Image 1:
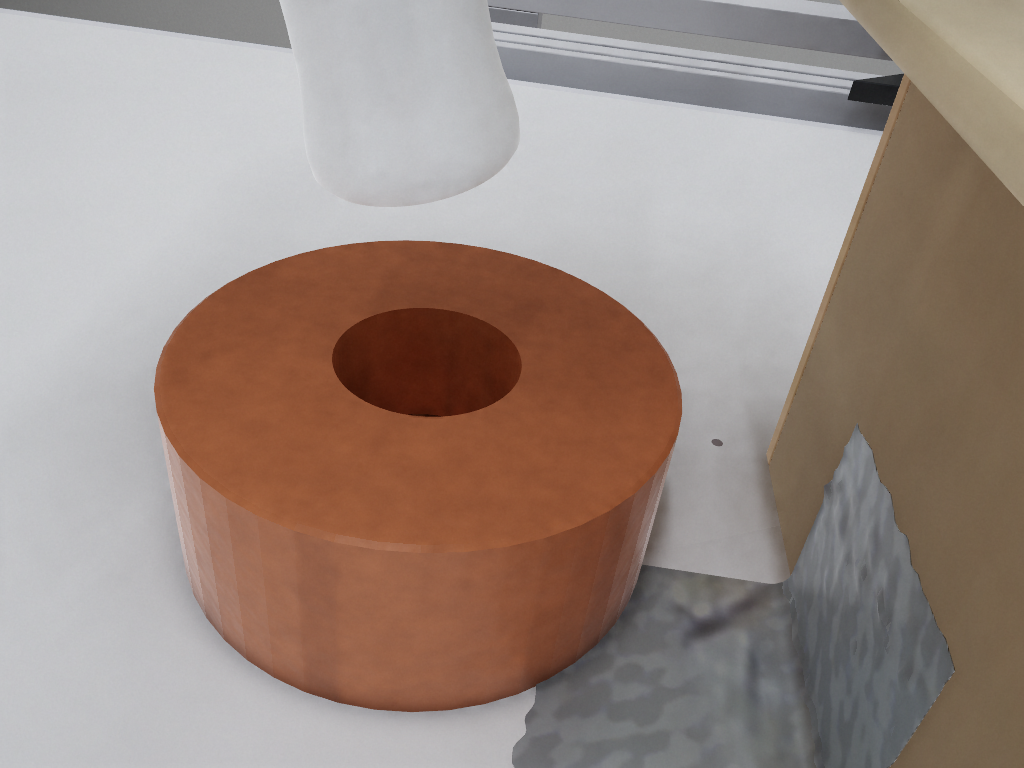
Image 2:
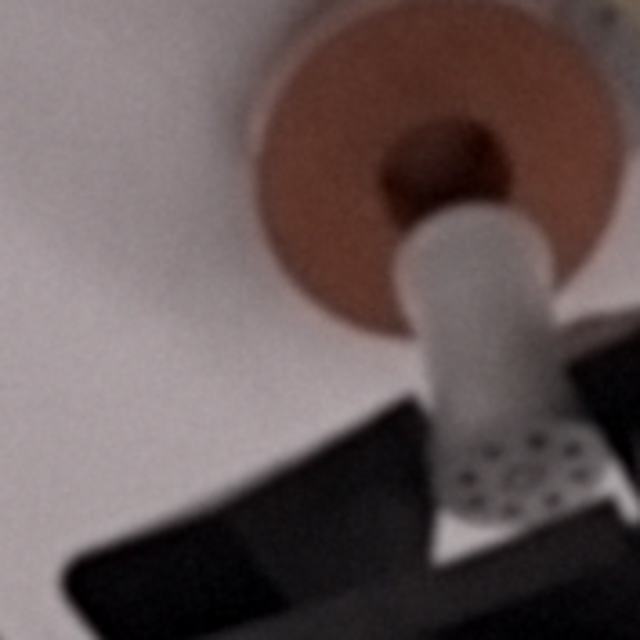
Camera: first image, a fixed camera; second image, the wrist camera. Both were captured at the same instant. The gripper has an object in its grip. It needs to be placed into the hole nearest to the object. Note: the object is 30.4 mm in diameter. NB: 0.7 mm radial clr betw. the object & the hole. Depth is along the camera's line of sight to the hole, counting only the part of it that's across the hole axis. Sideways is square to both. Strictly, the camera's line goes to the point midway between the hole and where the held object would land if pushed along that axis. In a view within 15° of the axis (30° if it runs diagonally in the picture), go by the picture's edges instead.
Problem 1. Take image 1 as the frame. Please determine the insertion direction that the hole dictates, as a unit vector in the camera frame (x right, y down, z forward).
[-0.10, 0.80, 0.59]
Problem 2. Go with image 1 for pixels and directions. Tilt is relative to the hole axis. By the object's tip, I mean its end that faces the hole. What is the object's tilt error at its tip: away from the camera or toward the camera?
The tip is off by 5° away from the camera.
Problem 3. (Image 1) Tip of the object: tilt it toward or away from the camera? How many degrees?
Toward, 5°
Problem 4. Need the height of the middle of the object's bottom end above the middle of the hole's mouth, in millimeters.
35
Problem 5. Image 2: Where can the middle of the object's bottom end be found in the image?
[471, 261]
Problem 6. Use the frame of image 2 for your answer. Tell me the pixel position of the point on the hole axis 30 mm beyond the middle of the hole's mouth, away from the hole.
[474, 238]
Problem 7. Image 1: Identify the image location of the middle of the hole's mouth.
[428, 357]
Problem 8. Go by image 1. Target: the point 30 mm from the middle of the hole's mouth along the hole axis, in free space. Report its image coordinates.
[436, 192]
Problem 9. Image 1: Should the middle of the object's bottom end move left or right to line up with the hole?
right
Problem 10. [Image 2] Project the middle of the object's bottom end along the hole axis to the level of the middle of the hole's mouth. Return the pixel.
[439, 192]
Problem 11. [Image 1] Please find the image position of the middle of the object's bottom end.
[417, 156]
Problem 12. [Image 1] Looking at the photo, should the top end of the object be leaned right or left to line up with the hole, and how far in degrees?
Right, 13°
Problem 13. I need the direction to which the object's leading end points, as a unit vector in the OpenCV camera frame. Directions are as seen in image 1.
[0.12, 0.73, 0.67]
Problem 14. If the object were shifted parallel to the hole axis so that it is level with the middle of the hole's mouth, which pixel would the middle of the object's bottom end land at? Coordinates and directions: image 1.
[410, 356]
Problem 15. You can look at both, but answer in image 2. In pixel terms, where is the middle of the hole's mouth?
[446, 181]
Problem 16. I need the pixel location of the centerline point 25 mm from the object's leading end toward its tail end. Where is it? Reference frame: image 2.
[492, 349]
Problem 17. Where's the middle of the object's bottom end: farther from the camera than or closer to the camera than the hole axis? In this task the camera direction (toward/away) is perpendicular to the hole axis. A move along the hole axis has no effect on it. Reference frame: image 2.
farther
